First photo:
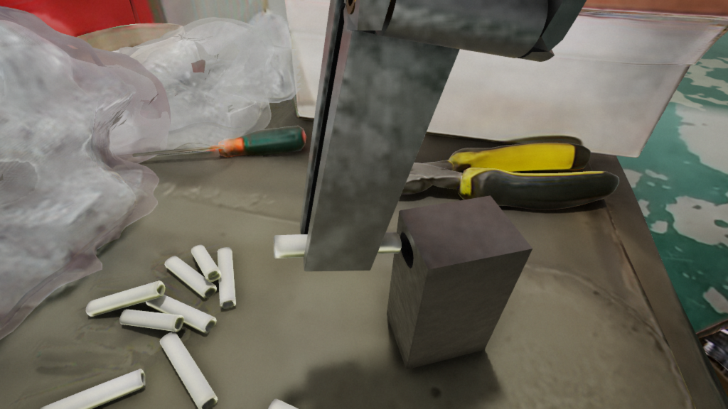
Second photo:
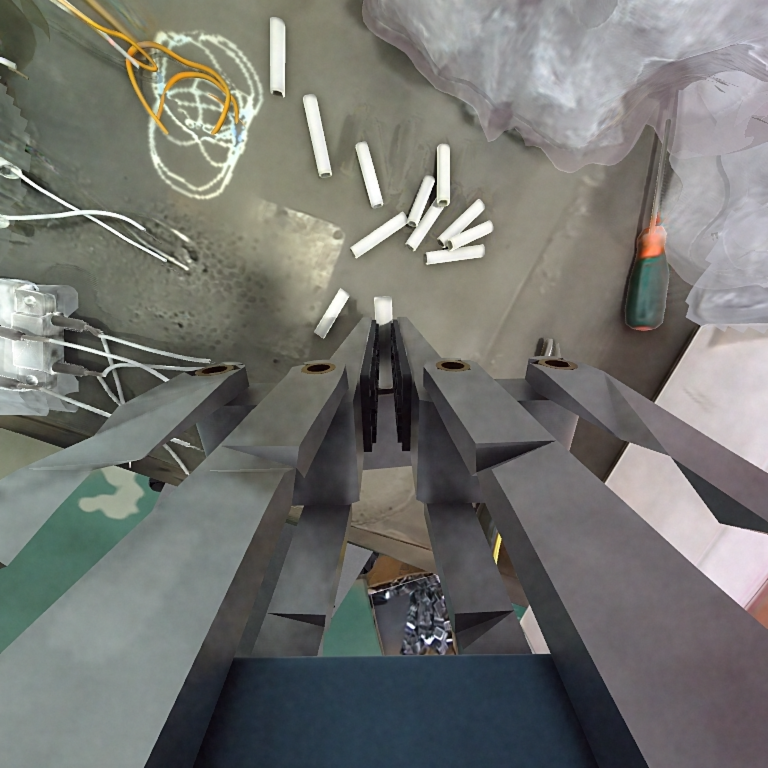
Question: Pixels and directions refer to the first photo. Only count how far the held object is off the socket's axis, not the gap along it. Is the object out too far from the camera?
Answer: No

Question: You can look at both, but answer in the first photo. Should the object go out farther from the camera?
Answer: Yes

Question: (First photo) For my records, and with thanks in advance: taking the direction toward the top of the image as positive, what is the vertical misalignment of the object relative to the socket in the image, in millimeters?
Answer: +3.1 mm

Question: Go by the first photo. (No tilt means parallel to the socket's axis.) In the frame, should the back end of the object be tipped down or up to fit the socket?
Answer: down

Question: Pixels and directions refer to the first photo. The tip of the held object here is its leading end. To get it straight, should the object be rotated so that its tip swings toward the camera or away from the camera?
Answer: Toward the camera

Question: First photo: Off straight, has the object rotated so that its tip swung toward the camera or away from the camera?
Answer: Away from the camera

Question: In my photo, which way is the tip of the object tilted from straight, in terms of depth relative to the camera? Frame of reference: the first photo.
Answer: Away from the camera
